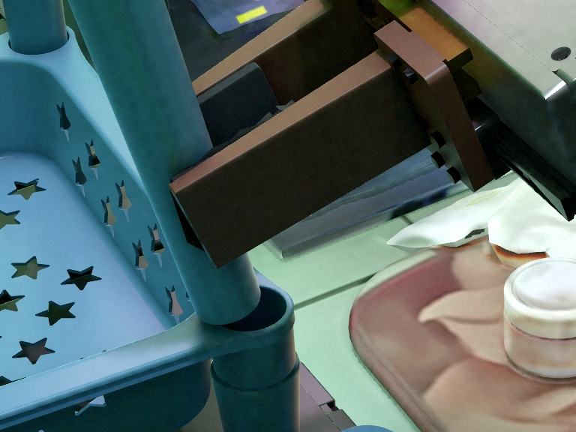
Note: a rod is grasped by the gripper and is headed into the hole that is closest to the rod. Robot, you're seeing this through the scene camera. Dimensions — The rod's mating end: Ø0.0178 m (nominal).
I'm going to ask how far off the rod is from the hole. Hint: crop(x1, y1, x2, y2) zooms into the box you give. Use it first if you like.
crop(40, 100, 370, 430)
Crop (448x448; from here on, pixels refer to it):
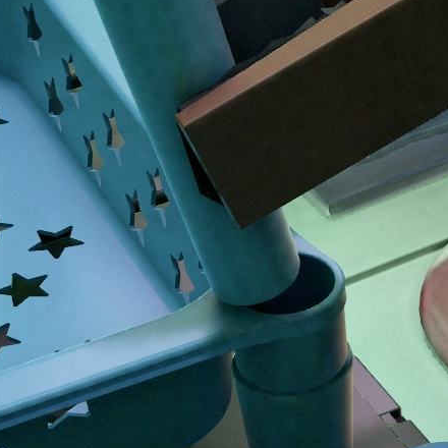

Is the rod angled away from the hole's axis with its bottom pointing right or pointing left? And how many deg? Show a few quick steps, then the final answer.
Bottom at (256, 277)
50 mm back along its center line: (181, 71)
If it were straight, that would be at (232, 53)
The difference has a component of 52.5 px left
At about 5.61 px/mm, that's 52.5 / 5.61 = 9.4 mm
Its upper end leans asin(9.4 / 50) = 11° that way, so its bottom points right
=> Right, 11°

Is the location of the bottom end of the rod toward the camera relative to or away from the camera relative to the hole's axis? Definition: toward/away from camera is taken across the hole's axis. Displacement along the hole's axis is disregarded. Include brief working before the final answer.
Bottom at (256, 277), hole at (284, 282)
Gap along the axis ≈ 2.7 mm
Pushed straight in, it lands at (258, 288)
Its miss has a component of 3.4 px toward the camera
Scale that way ≈ 3.15 px/mm
Offset = 3.4 / 3.15 = 1.1 mm
=> Toward

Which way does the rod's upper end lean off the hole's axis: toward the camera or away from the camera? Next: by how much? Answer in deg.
Toward, 3°

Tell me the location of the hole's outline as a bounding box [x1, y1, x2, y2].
[233, 251, 334, 313]

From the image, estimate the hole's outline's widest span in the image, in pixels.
102 px

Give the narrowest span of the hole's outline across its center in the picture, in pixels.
61 px

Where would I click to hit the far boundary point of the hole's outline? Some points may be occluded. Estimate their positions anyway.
(280, 252)

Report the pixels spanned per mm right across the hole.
5.3

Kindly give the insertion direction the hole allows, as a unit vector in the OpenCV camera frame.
[0.07, 0.82, 0.56]

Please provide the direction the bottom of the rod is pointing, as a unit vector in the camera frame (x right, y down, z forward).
[0.25, 0.76, 0.60]

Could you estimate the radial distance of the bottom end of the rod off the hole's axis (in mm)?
5.1 mm
